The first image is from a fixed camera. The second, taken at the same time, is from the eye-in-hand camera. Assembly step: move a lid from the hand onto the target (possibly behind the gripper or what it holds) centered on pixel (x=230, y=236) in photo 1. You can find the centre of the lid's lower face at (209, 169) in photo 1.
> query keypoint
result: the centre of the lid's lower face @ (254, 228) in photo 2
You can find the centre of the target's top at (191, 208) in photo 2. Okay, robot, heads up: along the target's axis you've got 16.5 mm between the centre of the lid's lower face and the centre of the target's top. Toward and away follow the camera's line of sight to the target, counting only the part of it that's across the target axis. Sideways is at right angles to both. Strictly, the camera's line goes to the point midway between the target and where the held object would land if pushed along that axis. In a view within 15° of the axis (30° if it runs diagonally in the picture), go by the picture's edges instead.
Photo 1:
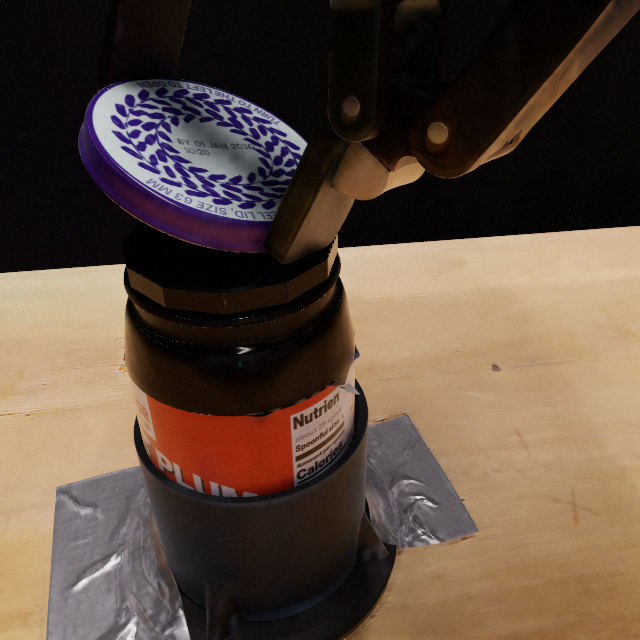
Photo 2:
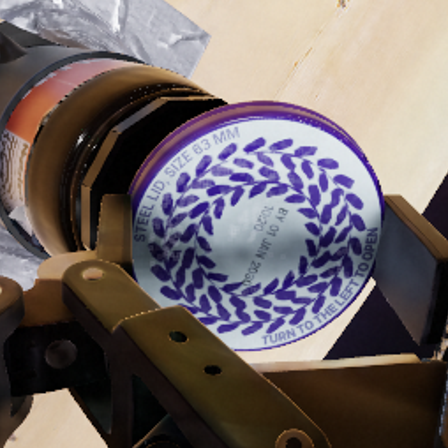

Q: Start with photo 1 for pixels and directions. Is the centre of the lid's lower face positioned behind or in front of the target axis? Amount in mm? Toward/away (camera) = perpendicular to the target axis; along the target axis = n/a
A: behind, 8.4 mm
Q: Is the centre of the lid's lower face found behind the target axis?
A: yes
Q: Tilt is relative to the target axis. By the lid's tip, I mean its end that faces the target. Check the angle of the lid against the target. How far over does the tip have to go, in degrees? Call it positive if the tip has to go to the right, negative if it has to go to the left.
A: +21°
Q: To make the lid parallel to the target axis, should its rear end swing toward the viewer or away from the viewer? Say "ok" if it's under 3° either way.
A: away
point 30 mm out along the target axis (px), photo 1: (219, 128)
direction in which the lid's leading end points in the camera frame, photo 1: [-0.38, 0.66, 0.64]
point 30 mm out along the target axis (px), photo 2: (255, 241)
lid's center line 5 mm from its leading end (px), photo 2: (257, 237)
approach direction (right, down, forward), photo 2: [-0.38, -0.19, 0.90]
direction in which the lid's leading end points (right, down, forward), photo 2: [0.02, -0.35, 0.94]
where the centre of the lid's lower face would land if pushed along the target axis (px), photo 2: (220, 212)
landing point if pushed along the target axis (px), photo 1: (215, 224)
